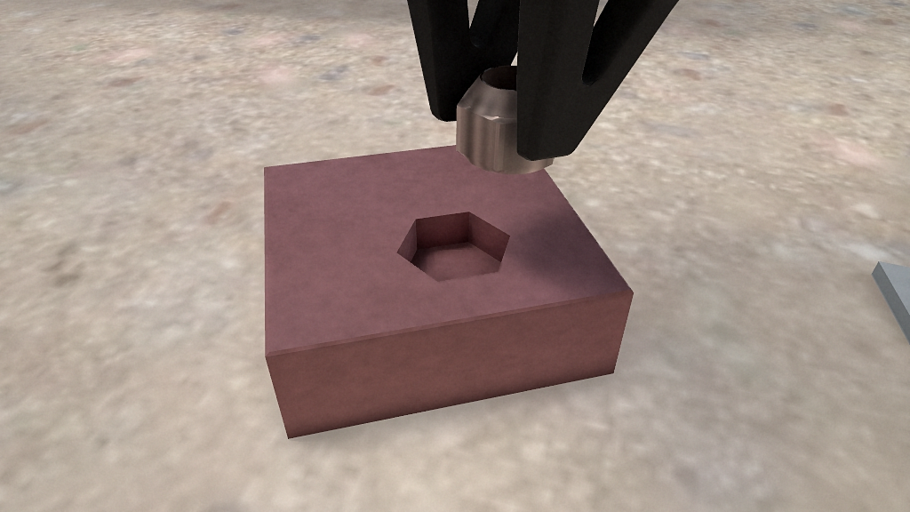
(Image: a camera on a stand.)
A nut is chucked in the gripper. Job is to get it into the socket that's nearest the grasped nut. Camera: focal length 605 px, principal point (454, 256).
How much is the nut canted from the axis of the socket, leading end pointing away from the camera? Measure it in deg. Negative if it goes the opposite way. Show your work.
Leading end at (508, 151)
10 mm back along its center line: (512, 105)
If it were straight, that would be at (511, 105)
The difference has a component of 0.4 px farther from the camera
At about 2.2 px/mm, that's 0.4 / 2.2 = 0.2 mm
Its top leans asin(0.2 / 10) = 1° that way, so its leading end points closer to the camera
=> -1
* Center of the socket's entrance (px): (454, 244)
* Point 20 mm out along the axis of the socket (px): (454, 167)
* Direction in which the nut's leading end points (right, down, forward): [-0.01, 0.80, 0.61]
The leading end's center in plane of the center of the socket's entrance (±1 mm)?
No
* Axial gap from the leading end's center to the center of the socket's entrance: 23.8 mm
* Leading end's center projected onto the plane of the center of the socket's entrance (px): (502, 245)
